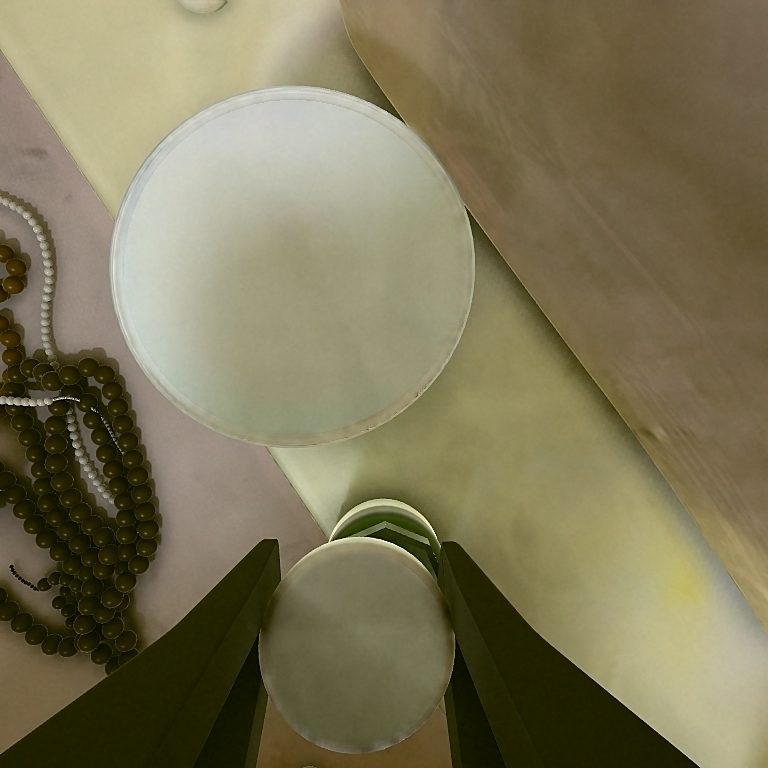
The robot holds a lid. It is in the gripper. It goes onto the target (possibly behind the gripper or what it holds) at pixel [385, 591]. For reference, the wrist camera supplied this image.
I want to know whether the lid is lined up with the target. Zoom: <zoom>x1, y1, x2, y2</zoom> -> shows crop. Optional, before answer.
<zoom>210, 448, 530, 768</zoom>
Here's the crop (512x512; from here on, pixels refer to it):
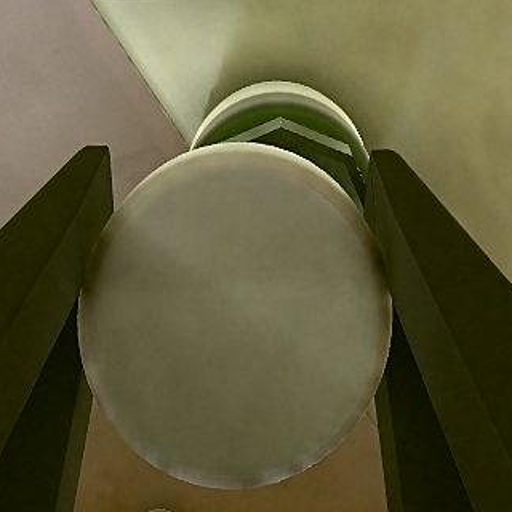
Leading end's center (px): [237, 294]
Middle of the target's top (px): [281, 229]
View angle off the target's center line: 20 degrees
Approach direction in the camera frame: [-0.03, 0.03, 1.00]
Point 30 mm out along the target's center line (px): [290, 335]
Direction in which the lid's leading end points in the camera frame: [-0.02, 0.19, 0.98]
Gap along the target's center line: 21.1 mm
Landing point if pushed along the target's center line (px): [240, 227]
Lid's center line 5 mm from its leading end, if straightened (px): [236, 314]
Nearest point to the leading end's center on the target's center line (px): [287, 296]
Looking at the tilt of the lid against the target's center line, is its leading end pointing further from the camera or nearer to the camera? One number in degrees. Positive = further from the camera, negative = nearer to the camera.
9
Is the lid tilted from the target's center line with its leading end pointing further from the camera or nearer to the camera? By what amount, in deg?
9 degrees further
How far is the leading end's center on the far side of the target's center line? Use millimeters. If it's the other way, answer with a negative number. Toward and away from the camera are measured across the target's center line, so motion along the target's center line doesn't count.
-0.4
